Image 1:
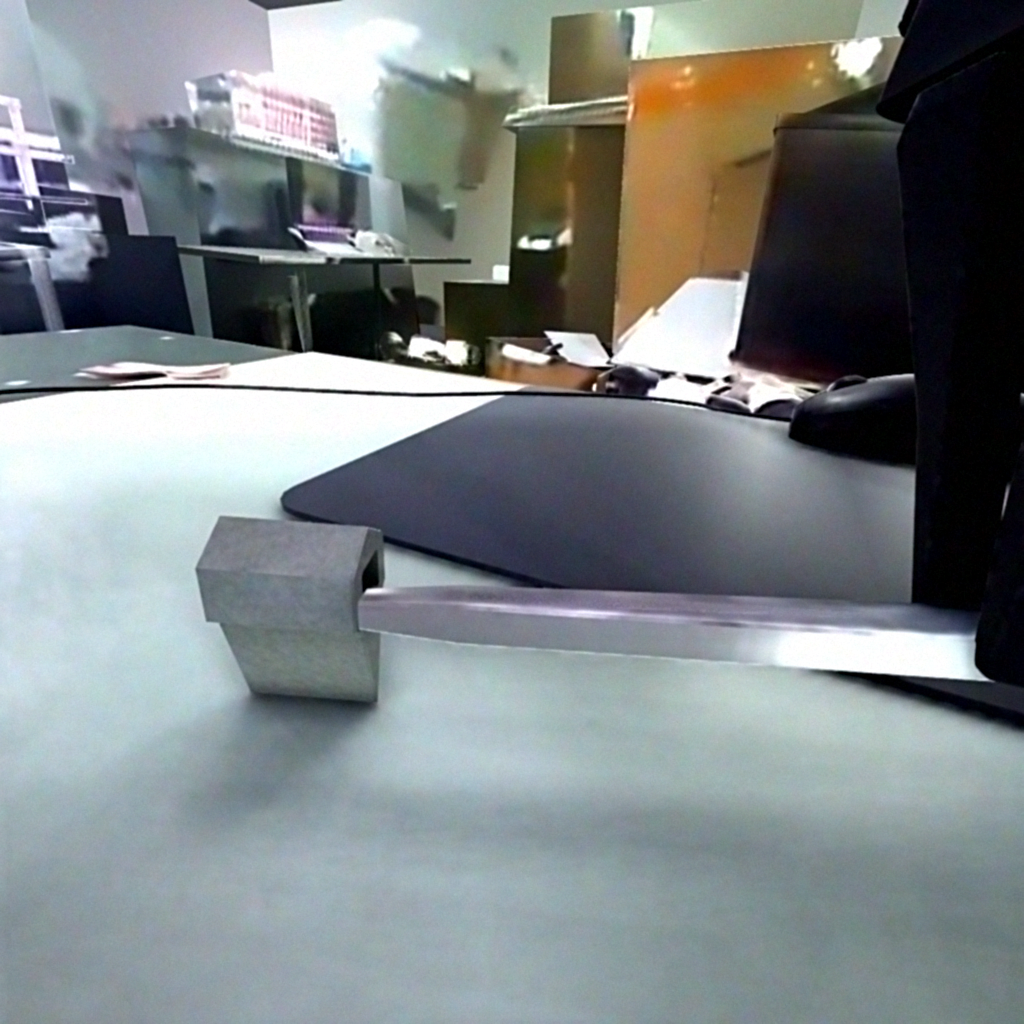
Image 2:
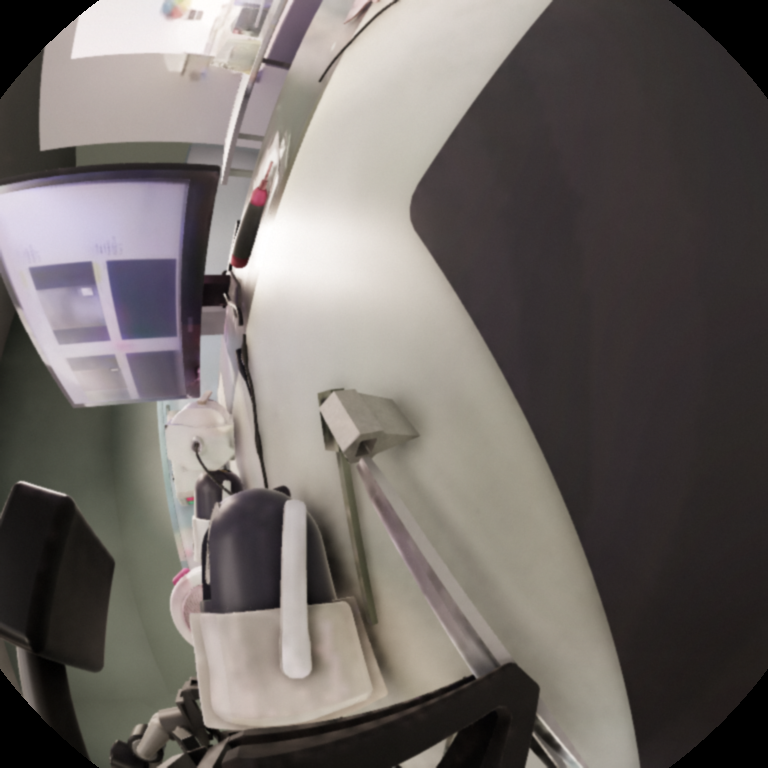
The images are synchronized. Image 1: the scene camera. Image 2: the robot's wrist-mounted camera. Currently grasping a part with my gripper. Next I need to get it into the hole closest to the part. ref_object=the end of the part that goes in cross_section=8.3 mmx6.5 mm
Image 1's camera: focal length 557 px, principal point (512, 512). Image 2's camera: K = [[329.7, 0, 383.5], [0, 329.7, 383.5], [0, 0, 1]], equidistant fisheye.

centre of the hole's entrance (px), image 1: (370, 579)
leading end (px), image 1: (363, 608)
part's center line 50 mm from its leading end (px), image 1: (680, 625)
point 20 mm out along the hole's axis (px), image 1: (487, 588)
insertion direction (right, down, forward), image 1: [-1.00, -0.07, 0.02]
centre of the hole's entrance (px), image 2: (366, 447)
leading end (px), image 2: (363, 462)
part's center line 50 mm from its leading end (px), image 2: (428, 570)
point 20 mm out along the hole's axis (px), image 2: (391, 488)
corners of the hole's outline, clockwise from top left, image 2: (360, 441), (377, 437), (371, 453), (354, 457)
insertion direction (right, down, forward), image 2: [-0.48, -0.61, 0.63]
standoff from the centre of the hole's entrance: 1 mm
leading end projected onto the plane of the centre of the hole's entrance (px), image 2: (362, 460)
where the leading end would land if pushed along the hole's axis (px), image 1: (357, 608)
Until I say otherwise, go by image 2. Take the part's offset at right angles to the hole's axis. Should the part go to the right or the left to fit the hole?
It should go to the right.
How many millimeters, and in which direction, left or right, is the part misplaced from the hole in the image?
4 mm, left
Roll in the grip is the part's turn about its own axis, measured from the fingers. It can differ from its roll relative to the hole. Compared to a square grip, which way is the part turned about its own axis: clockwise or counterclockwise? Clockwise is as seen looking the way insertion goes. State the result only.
clockwise
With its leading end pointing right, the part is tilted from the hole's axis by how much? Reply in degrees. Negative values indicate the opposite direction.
+1
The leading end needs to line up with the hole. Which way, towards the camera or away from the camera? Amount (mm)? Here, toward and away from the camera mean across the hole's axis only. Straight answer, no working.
towards, 7 mm
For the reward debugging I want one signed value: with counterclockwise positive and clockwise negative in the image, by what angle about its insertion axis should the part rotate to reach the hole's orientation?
9°
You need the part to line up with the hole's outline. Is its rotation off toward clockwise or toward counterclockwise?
It's off toward clockwise.
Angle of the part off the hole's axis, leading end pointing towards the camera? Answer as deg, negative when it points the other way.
-1
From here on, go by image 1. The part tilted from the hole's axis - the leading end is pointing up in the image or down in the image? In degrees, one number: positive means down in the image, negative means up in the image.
+1
